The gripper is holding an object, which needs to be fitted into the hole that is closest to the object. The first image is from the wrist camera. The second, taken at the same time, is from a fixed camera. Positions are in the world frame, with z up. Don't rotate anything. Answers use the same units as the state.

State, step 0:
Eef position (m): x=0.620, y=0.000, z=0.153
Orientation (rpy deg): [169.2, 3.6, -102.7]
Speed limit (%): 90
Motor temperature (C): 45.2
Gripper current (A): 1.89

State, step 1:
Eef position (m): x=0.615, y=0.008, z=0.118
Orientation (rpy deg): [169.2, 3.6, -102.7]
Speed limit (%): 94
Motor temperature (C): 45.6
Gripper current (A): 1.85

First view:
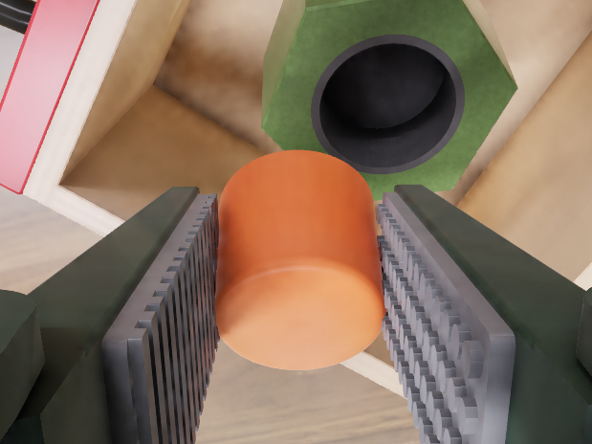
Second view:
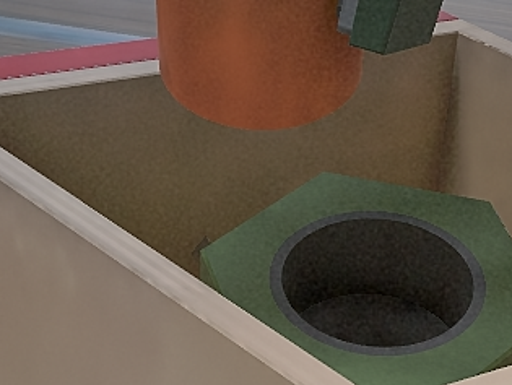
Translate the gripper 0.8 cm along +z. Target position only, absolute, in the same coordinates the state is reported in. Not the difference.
x=0.615, y=0.008, z=0.126
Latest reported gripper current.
1.85 A
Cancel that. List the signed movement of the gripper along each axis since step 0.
x=-0.005, y=0.008, z=-0.035
